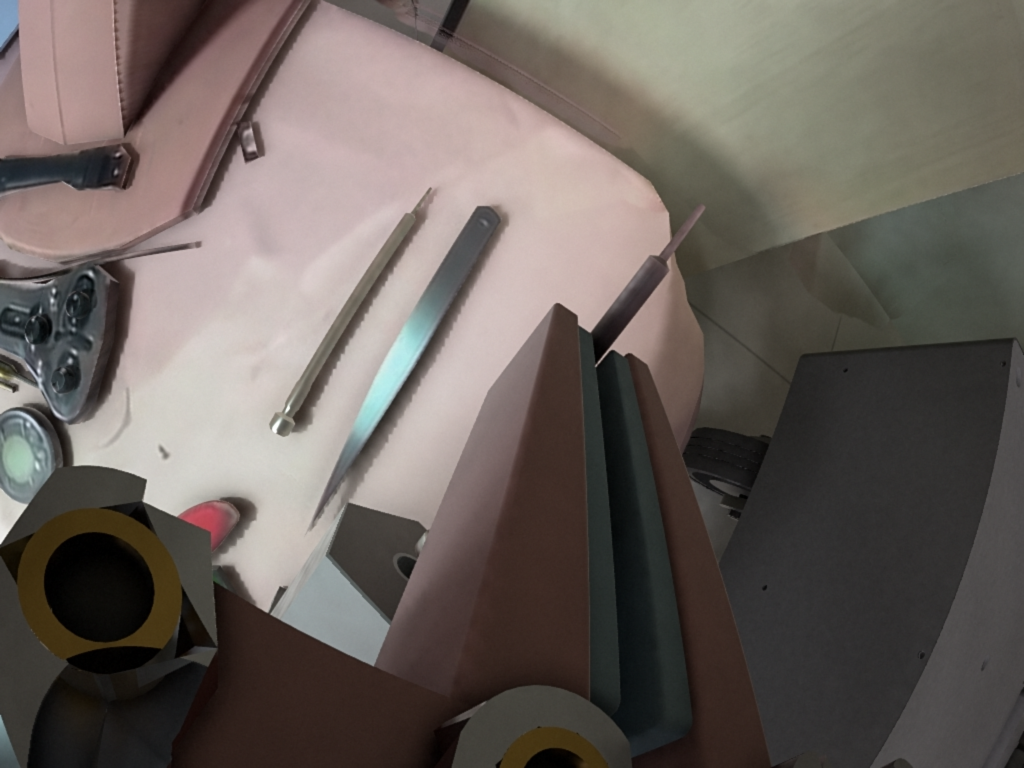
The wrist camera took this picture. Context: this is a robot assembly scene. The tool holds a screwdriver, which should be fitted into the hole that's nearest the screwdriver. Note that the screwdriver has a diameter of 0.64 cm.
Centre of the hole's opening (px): (412, 569)
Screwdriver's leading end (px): (426, 555)
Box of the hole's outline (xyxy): [396, 556, 428, 583]
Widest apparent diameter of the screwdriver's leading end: 31 px
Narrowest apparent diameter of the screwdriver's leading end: 20 px
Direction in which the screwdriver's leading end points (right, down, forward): [-0.57, 0.76, 0.32]
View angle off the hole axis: 58.7 deg
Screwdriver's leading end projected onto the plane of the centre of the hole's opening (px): (414, 570)

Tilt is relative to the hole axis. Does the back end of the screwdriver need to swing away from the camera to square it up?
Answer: Yes

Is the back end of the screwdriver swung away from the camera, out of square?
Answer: No
